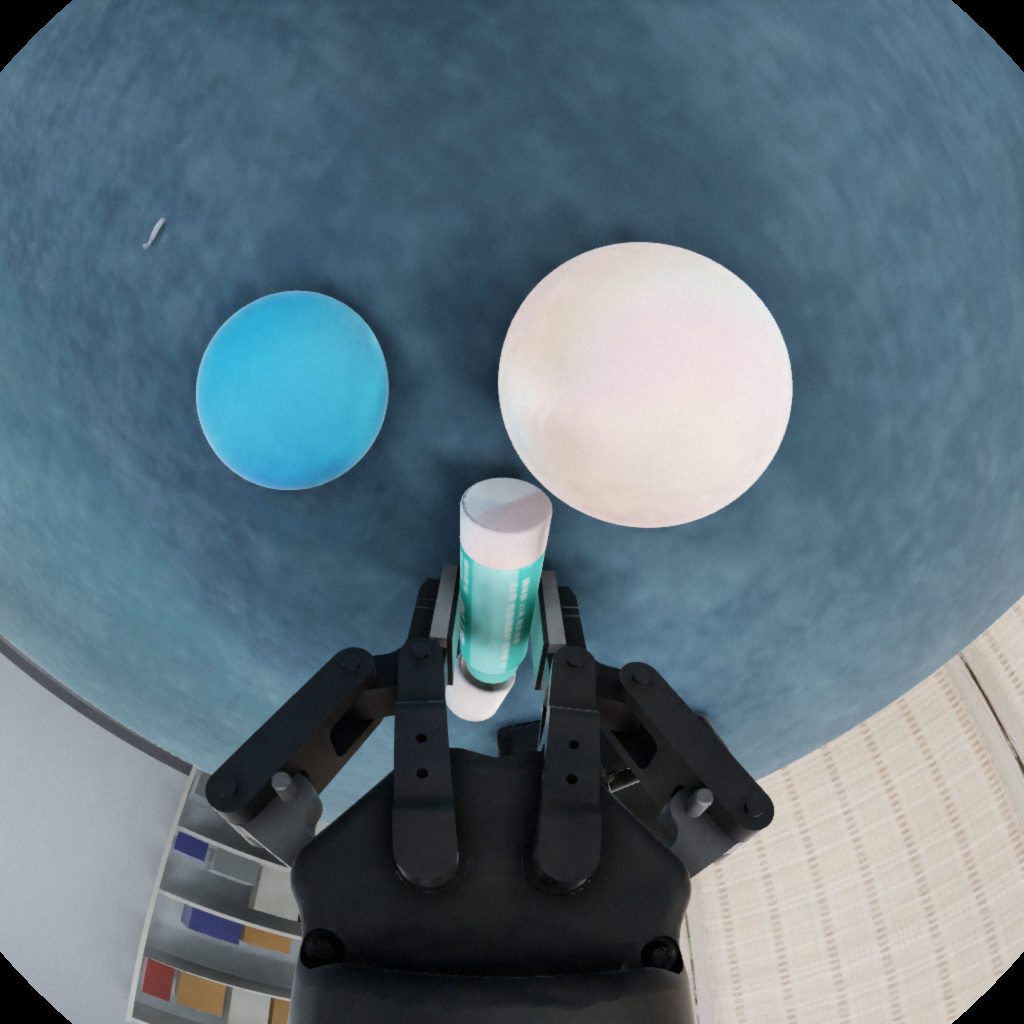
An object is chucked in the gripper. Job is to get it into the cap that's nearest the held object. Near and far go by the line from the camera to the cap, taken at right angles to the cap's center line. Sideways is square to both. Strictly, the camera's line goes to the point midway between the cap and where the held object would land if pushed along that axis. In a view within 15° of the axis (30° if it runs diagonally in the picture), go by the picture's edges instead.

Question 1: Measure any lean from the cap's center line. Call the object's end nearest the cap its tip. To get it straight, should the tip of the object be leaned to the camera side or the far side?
Lean it 8° to the camera side.

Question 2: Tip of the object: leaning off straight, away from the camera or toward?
Away

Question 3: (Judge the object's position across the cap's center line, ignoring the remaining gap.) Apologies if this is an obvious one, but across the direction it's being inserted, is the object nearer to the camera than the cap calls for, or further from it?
nearer

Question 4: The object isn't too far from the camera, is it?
No, it isn't.

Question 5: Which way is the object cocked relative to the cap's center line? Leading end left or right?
Right

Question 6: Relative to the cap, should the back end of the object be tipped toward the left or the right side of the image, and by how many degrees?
Toward the right side, 12 degrees

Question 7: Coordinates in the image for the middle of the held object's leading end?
(492, 661)

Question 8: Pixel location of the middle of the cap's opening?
(486, 668)

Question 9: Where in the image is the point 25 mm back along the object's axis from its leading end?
(495, 623)

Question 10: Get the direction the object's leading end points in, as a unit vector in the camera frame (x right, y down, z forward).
[-0.08, 0.78, 0.63]

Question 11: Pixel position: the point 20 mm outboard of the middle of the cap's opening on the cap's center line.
(501, 640)

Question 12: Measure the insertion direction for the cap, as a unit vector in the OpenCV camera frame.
[-0.32, 0.77, 0.55]

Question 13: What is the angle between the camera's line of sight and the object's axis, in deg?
33

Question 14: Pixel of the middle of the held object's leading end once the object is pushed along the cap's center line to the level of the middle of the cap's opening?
(485, 672)
